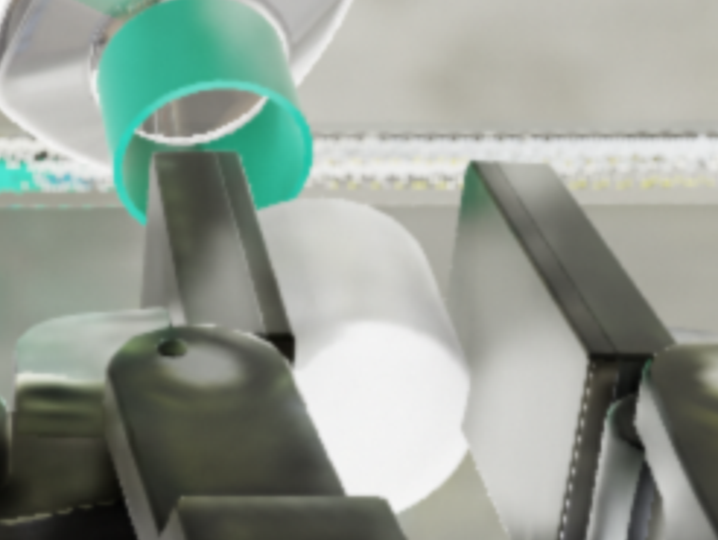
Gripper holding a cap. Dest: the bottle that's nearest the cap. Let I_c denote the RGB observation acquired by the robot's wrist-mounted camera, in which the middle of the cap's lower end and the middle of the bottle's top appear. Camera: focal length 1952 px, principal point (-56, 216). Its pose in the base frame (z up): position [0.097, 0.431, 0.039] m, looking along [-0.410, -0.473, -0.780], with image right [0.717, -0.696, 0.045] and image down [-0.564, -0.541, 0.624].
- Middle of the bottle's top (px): (213, 163)
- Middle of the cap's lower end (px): (303, 303)
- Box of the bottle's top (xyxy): [113, 81, 313, 240]
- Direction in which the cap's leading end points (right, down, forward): [-0.03, -0.55, 0.83]
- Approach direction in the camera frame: [-0.04, -0.62, 0.78]
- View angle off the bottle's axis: 38 degrees
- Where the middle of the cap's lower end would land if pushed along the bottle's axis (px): (264, 164)
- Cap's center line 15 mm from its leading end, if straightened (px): (336, 419)
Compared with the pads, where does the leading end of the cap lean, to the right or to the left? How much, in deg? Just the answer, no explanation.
Left, 2 degrees
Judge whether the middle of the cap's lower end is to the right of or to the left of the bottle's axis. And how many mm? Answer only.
Right, 4.8 mm
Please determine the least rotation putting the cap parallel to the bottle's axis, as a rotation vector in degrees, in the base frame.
[4, -3, 0]
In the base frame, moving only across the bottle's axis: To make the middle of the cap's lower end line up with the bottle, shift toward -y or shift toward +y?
+y
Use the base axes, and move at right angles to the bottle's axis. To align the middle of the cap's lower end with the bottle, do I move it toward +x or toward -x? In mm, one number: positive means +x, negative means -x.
-3.5
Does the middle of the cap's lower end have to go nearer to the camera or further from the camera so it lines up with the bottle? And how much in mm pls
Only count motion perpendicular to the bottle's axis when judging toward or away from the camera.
Nearer, 1.8 mm
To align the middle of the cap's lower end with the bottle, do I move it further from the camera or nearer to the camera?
Nearer
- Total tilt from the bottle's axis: 5 degrees
